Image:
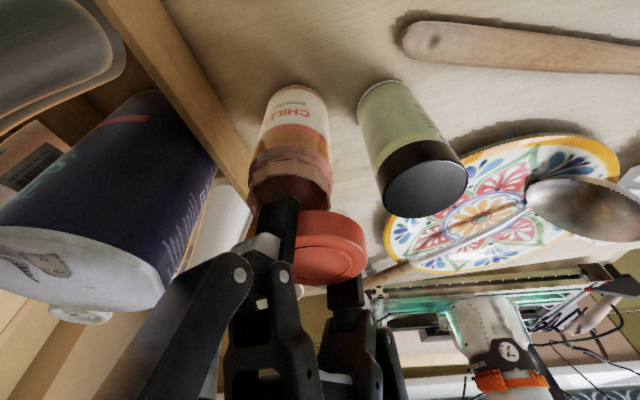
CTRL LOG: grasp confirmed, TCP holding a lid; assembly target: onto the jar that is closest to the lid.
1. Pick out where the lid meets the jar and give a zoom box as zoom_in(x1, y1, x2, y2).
zoom_in(140, 70, 380, 310)
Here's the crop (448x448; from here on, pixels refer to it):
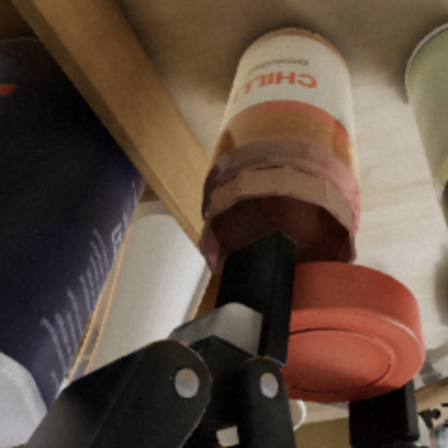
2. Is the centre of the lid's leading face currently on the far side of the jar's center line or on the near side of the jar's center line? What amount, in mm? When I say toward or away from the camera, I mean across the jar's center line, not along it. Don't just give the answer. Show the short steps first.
Leading end at (328, 319), jar at (278, 251)
Gap along the axis ≈ 18.1 mm
Pushed straight on, it lands at (327, 274)
Its miss has a component of 21.8 px to the far side
Scale that way ≈ 2.05 px/mm
Offset = 21.8 / 2.05 = 10.6 mm
=> far side, 10.6 mm
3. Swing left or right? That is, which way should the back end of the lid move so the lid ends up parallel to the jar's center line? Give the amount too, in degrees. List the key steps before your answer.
Leading end at (328, 319)
10 mm back along its center line: (327, 349)
If it were straight, that would be at (328, 348)
The difference has a component of 1.0 px left
At about 3.45 px/mm, that's 1.0 / 3.45 = 0.3 mm
Its back end leans asin(0.3 / 10) = 2° that way, so its leading end points right
=> right, 2°
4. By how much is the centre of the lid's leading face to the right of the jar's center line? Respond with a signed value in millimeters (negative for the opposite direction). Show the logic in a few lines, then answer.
Leading end at (328, 319), jar at (278, 251)
Gap along the axis ≈ 18.1 mm
Pushed straight on, it lands at (327, 274)
Its miss has a component of 49.2 px right
Scale that way ≈ 3.11 px/mm
Offset = 49.2 / 3.11 = 15.8 mm
=> 15.8
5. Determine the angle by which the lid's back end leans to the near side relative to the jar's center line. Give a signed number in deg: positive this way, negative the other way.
-1
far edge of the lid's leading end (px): (323, 363)
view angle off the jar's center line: 47°
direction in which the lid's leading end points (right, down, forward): [0.00, -0.74, 0.68]
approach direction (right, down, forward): [-0.03, -0.72, 0.69]
